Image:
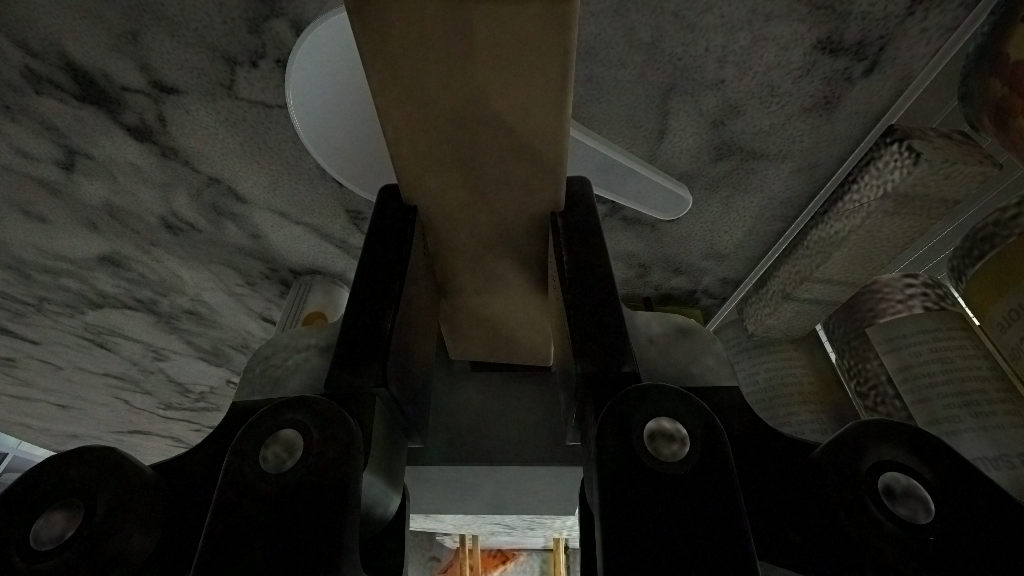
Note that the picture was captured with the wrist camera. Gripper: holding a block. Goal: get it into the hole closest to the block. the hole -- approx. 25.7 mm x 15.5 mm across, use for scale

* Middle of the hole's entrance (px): (505, 344)
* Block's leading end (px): (503, 338)
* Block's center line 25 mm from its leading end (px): (497, 271)
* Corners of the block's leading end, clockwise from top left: (460, 311), (554, 318), (552, 368), (449, 360)
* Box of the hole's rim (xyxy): [452, 318, 556, 372]
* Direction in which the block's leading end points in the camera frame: [0.04, 0.62, 0.78]
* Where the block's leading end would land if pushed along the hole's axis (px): (505, 350)
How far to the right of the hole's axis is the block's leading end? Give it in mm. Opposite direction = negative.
0
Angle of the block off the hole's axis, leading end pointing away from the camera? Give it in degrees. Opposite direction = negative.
-1
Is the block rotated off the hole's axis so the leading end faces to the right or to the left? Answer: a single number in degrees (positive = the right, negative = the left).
-1
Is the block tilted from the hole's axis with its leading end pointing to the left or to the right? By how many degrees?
1 degree left
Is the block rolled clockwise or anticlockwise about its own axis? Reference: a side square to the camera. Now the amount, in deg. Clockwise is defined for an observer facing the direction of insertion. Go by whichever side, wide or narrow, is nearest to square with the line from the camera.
11 degrees clockwise
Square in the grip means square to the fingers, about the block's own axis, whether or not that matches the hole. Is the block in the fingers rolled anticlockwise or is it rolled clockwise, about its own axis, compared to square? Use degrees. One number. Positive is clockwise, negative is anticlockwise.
+8
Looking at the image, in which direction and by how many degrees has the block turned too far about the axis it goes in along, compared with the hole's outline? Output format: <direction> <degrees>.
clockwise 5
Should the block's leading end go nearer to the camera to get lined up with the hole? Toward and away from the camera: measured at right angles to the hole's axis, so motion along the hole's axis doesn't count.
No
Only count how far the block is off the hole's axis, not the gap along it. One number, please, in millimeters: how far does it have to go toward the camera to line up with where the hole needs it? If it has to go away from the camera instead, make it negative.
-2 mm
